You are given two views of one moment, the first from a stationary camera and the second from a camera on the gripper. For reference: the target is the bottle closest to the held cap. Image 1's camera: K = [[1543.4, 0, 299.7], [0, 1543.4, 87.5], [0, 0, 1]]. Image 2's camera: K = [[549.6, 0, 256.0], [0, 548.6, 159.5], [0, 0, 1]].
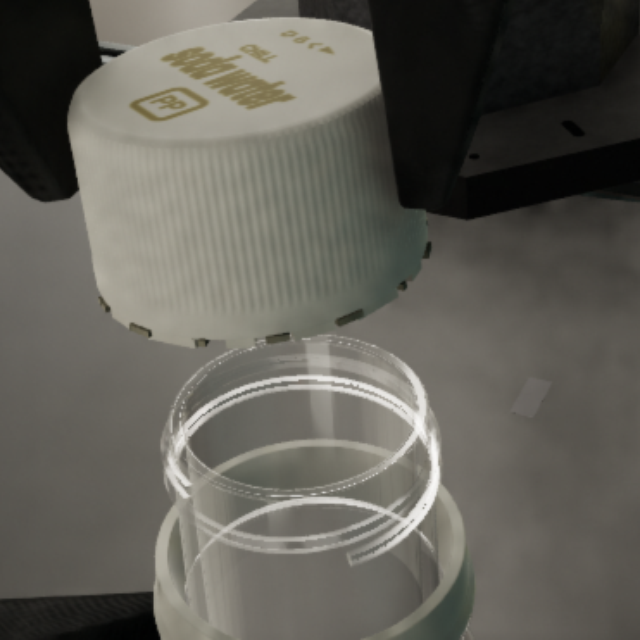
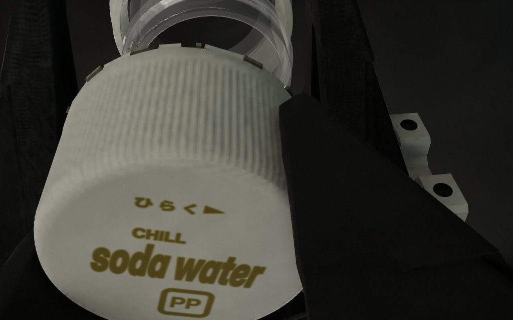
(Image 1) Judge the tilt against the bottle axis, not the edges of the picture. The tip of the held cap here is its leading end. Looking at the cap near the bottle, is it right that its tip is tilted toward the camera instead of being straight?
Yes

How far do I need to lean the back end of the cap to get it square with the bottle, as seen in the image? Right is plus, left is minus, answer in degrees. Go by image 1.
3°

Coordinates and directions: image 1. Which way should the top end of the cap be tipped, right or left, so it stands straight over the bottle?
It should be tipped right.

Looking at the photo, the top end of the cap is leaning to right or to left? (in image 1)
left

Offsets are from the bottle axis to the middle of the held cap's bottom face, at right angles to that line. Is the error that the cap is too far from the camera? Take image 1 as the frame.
Yes

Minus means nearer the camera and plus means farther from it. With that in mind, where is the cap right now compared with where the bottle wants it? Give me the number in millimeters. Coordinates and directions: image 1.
+3.3 mm

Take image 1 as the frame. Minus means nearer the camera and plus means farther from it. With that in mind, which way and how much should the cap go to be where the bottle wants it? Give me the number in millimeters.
-3.3 mm

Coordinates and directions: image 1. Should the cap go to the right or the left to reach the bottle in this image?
The right
